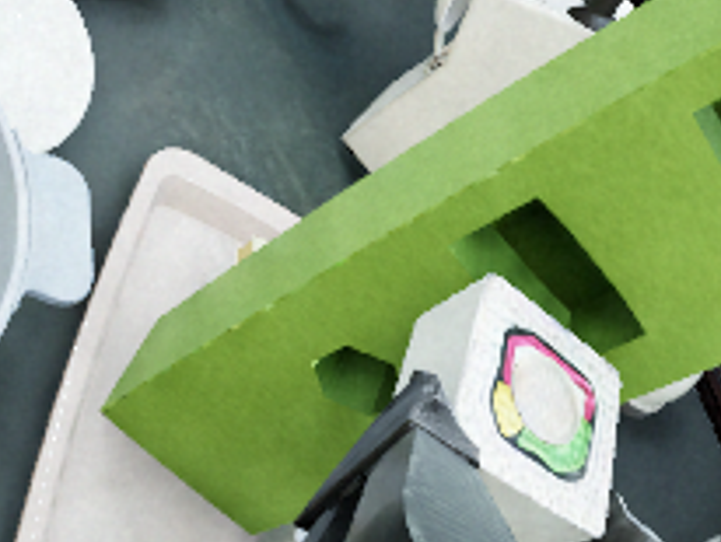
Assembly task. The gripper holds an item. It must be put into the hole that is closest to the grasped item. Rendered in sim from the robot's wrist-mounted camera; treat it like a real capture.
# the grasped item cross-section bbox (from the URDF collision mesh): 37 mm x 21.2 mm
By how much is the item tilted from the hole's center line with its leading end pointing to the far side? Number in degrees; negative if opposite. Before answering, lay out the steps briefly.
Leading end at (522, 342)
30 mm back along its center line: (496, 474)
If it were straight, that would be at (496, 461)
The difference has a component of 14.2 px to the far side
At about 3.55 px/mm, that's 14.2 / 3.55 = 4.0 mm
Its tail end leans asin(4.0 / 30) = 8° that way, so its leading end points to the near side
Final answer: -8
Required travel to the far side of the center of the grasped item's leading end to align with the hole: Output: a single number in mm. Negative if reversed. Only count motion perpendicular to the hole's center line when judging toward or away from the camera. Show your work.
Leading end at (522, 342), hole at (550, 290)
Gap along the axis ≈ 13.5 mm
Pushed straight in, it lands at (531, 298)
Its miss has a component of 11.1 px to the far side
Scale that way ≈ 3.73 px/mm
Offset = 11.1 / 3.73 = 3.0 mm
Final answer: -3.0
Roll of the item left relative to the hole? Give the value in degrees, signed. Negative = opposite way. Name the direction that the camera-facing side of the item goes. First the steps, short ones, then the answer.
Across its leading end, its midline runs from (454, 290) to (583, 389)
Matched to the hole, that would run from (463, 286) to (574, 392)
So it's rolled about 7° left
Final answer: 7
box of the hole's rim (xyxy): [444, 194, 651, 372]
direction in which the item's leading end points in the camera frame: [0.18, -0.73, 0.66]
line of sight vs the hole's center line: 40°
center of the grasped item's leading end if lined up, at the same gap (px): (541, 335)
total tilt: 8°
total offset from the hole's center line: 4.5 mm
